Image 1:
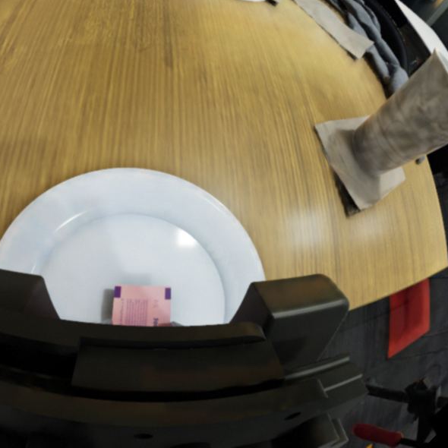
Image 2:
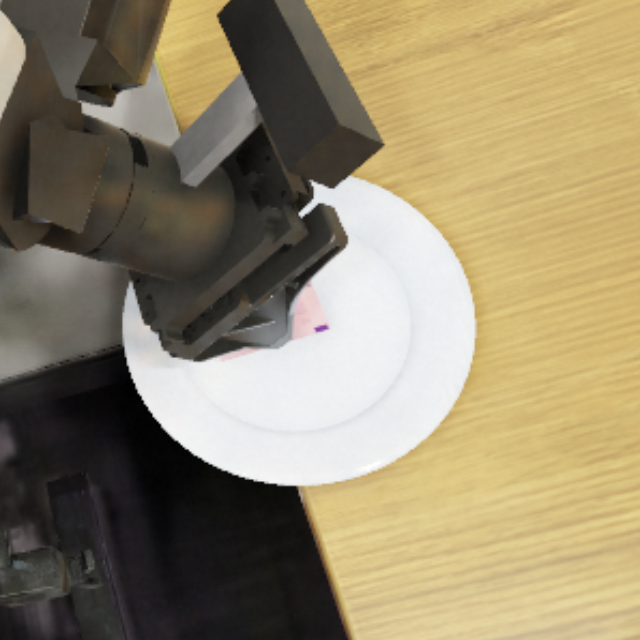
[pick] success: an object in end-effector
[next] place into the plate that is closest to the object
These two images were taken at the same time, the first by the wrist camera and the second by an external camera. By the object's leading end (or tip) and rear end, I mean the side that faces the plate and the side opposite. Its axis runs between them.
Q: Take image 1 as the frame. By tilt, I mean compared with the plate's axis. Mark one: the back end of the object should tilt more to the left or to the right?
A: right

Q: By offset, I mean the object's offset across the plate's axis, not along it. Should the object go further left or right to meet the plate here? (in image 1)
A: left

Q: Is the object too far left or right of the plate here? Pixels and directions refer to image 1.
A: right

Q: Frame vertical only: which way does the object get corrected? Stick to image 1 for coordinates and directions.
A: Toward the top

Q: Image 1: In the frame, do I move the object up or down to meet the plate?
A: up
